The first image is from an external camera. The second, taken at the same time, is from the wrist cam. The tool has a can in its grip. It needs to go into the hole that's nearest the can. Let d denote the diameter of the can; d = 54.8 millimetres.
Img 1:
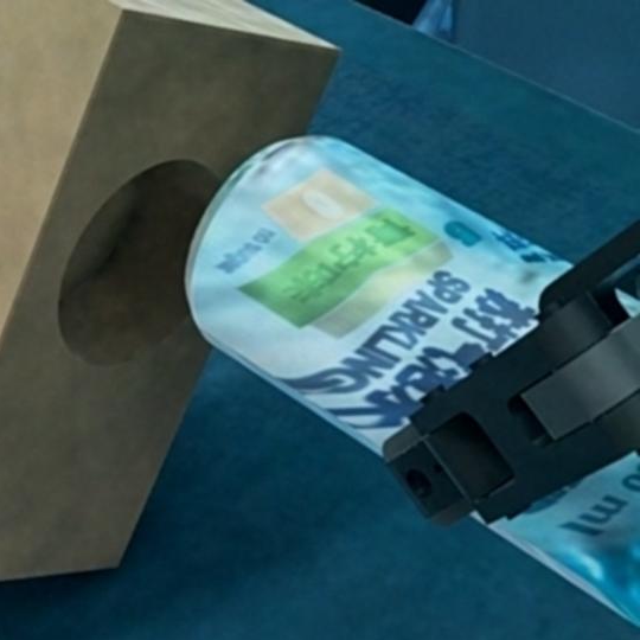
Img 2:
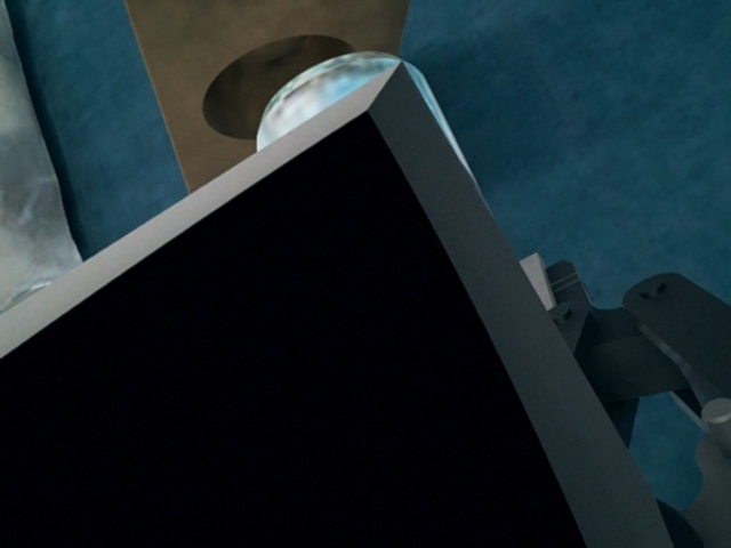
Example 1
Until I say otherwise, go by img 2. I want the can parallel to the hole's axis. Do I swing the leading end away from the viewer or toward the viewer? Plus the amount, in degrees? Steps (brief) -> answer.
If it were straight, the can would be seen about 60° from end-on
It's seen about 61° from end-on
Its back end leans 61 - 60 = 1° away from the viewer, so its leading end points toward the viewer
So: 1° away

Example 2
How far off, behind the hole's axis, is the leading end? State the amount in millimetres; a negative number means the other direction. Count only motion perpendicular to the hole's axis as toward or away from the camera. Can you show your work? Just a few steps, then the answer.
Img 2: leading end at [334, 103], hole at [283, 92]
Img 1: leading end at [257, 232], hole at [144, 265]
Let g be the gap along the axis, d the offset away from img 2's camera, and s the offset to the right in img 2
s ≈ 13.8 mm
In img 2 it looks 8.4 mm out along the axis: 0.85 g + 0.53 d - 0.02 s = 8.4
In img 1 it looks -20.7 mm across the axis (down is positive): 0.85 d - 0.53 s = -20.7
Solving: g = 20.0 mm, d = -15.7 mm
So: -15.7

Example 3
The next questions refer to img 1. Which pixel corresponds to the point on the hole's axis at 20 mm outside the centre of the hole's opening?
[201, 302]

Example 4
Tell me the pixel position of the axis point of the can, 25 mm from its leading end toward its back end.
[336, 280]

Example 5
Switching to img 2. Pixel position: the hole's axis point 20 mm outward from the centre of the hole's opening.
[303, 142]

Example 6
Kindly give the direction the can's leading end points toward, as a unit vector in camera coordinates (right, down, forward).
[-0.38, -0.89, 0.26]

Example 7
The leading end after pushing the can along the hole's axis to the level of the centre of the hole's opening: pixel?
[312, 50]

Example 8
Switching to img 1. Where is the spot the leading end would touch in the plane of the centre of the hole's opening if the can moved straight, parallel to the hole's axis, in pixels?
[198, 197]
